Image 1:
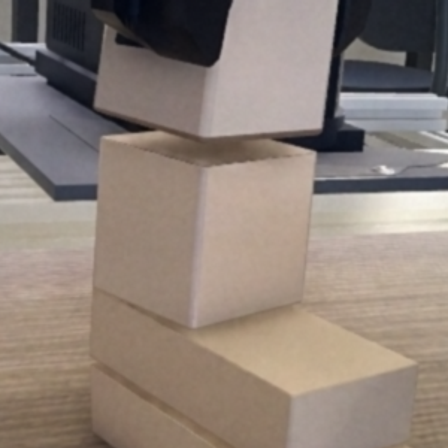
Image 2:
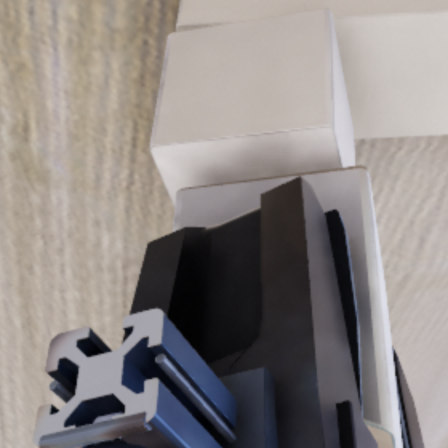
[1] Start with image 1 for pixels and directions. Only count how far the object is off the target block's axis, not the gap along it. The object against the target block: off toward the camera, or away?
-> toward the camera

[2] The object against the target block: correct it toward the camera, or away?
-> away

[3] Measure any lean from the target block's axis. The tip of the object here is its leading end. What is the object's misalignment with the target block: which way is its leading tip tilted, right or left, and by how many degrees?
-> Left, 2 degrees

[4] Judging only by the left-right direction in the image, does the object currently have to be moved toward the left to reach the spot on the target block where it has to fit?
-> No
